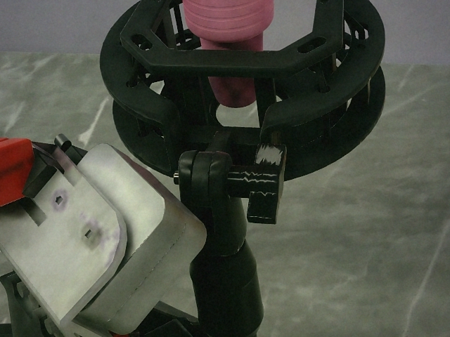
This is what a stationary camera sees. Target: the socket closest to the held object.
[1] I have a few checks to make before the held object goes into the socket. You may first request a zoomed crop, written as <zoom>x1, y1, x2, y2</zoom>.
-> <zoom>90, 10, 290, 210</zoom>
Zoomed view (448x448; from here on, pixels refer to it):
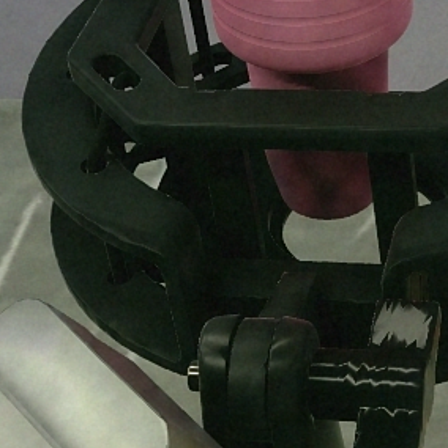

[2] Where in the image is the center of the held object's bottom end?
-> (330,194)

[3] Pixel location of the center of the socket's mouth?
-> (356,208)

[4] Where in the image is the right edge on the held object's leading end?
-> (380,189)

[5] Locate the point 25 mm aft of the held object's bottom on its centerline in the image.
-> (319,72)

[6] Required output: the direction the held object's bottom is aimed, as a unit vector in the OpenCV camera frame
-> [0.08, 0.74, 0.66]

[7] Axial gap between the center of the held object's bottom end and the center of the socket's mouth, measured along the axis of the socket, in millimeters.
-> 8.6 mm

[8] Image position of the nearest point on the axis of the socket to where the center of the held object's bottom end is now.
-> (351,169)

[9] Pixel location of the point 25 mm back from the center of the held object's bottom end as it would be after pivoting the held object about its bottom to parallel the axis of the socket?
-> (315,73)

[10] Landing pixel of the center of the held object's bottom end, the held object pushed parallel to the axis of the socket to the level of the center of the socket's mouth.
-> (335,232)

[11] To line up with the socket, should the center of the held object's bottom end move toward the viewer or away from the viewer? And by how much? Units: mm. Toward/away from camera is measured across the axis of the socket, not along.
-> Away, 6.1 mm

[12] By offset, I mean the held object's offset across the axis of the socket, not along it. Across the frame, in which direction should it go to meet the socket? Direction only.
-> right

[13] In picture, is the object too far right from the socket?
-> No

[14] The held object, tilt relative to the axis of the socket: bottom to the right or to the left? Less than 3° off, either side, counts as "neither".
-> neither
